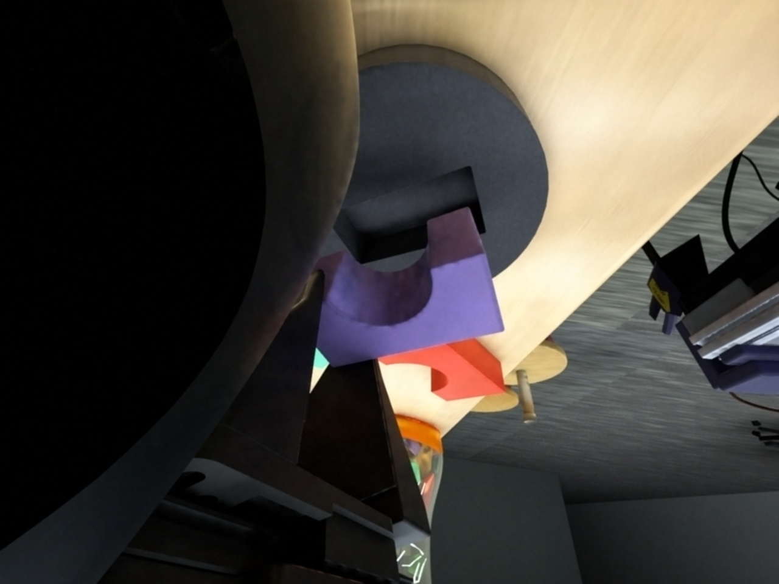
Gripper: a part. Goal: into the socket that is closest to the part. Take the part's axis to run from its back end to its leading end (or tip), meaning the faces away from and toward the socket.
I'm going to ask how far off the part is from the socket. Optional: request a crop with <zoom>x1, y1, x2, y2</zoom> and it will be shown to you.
<zoom>280, 150, 560, 430</zoom>
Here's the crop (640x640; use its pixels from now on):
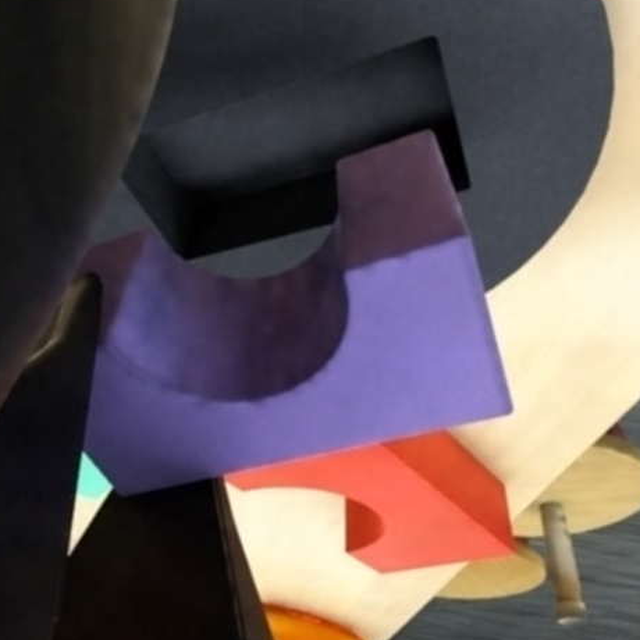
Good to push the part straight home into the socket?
Not yet. Tilt the part's back end 13.3 degrees further from the camera, pivoting on its leading end. Then guide it straight in.
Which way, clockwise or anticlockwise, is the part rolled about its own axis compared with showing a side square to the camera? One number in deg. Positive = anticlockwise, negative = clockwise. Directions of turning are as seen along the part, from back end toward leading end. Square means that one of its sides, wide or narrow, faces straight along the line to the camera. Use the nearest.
+26.5
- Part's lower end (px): (272, 267)
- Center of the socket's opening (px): (285, 169)
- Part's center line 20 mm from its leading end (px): (266, 327)
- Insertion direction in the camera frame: [0.09, -0.78, 0.62]
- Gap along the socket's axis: 3.2 cm
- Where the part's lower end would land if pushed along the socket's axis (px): (282, 169)
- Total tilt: 13.3 degrees
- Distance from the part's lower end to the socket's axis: 0.1 cm
